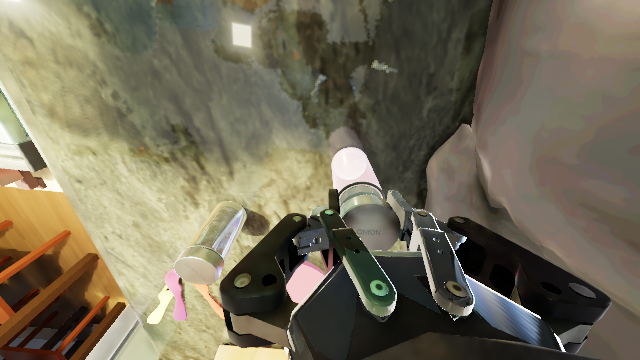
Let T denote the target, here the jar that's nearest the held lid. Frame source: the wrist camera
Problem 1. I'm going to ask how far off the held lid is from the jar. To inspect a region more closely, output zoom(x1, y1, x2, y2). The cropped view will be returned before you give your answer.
zoom(320, 160, 420, 260)
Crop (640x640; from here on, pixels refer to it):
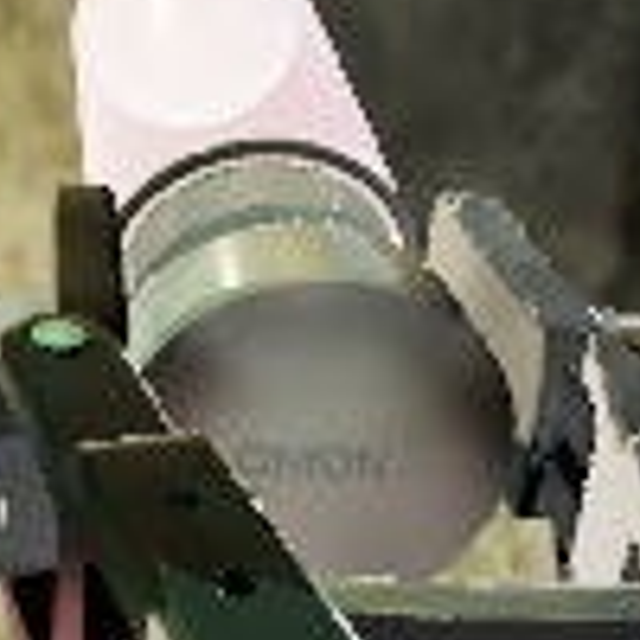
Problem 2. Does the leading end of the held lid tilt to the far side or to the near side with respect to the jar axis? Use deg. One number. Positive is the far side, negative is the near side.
+9
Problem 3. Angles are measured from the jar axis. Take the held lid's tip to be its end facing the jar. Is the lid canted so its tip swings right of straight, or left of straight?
Left
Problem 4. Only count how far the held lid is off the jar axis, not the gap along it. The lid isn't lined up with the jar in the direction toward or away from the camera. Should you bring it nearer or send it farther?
Farther
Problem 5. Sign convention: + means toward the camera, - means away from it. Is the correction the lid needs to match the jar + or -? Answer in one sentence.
The correction is -.
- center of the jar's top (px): (268,325)
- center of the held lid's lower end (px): (287,394)
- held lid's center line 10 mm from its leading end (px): (305,444)
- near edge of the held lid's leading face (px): (242,228)
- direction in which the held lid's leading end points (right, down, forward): [0.01, -0.35, 0.94]
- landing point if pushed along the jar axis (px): (261,294)
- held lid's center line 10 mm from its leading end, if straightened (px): (304,456)
